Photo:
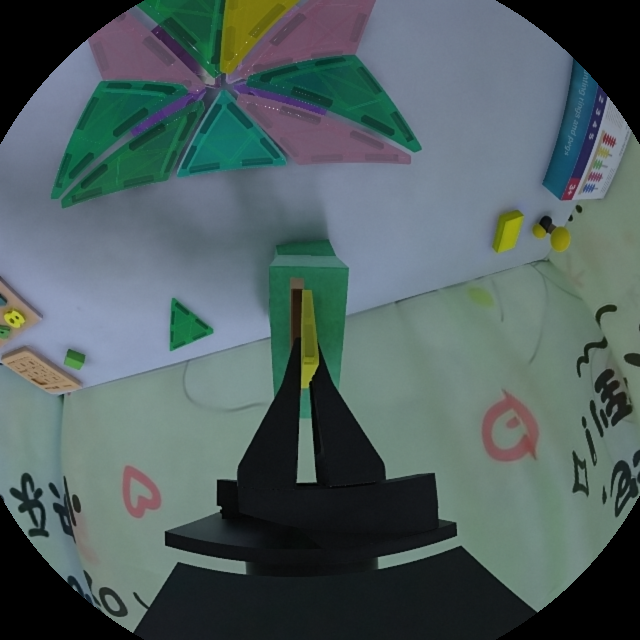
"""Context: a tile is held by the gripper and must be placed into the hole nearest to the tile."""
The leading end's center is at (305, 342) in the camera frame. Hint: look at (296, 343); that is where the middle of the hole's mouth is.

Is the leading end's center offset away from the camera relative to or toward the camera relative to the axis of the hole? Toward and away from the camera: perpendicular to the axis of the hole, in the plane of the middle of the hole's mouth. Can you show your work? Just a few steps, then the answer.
Leading end at (305, 342), hole at (296, 343)
Gap along the axis ≈ 3.1 mm
Pushed straight in, it lands at (305, 340)
Its miss has a component of 2.8 px toward the camera
Scale that way ≈ 1.38 px/mm
Offset = 2.8 / 1.38 = 2.0 mm
Final answer: Toward
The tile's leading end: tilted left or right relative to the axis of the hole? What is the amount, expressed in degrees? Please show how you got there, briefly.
Leading end at (305, 342)
50 mm back along its center line: (306, 395)
If it were straight, that would be at (307, 390)
The difference has a component of 0.6 px left
At about 2.15 px/mm, that's 0.6 / 2.15 = 0.3 mm
Its rear end leans asin(0.3 / 50) = 0° that way
Final answer: 0°
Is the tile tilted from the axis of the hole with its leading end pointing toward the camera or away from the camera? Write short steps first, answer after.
If it were straight, the tile would be seen about 27° from end-on
It's seen about 30° from end-on
Its rear end leans 30 - 27 = 3° away from the camera, so its leading end points toward the camera
Final answer: Toward
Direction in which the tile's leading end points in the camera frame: [-0.06, -0.42, 0.90]
